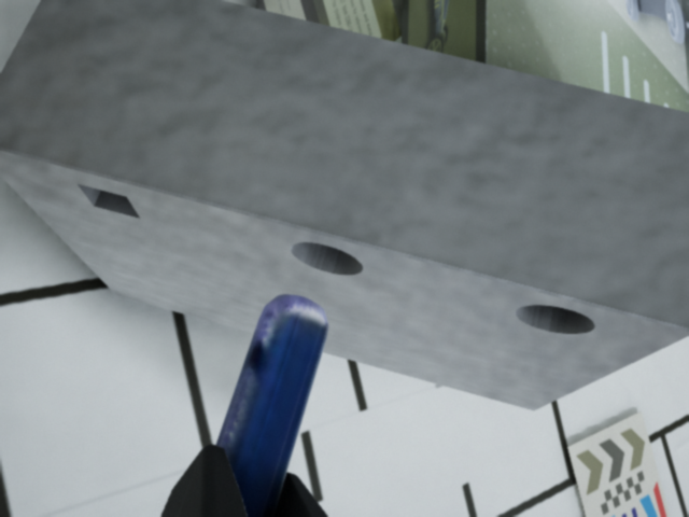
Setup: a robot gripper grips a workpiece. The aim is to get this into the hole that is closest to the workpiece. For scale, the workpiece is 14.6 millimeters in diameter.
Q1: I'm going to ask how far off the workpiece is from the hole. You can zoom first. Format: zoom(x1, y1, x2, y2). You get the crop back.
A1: zoom(130, 127, 520, 517)
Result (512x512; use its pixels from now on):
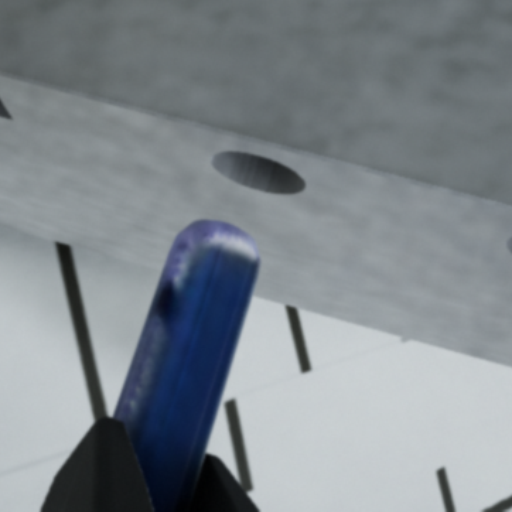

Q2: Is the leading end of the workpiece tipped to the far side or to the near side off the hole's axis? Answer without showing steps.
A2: far side

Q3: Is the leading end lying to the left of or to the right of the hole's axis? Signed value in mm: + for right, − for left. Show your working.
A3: Leading end at (225, 228), hole at (257, 173)
Gap along the axis ≈ 10.5 mm
Pushed straight in, it lands at (243, 169)
Its miss has a component of 15.0 px left
Scale that way ≈ 6.08 px/mm
Offset = 15.0 / 6.08 = 2.5 mm
Answer: -2.5
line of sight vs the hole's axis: 70°
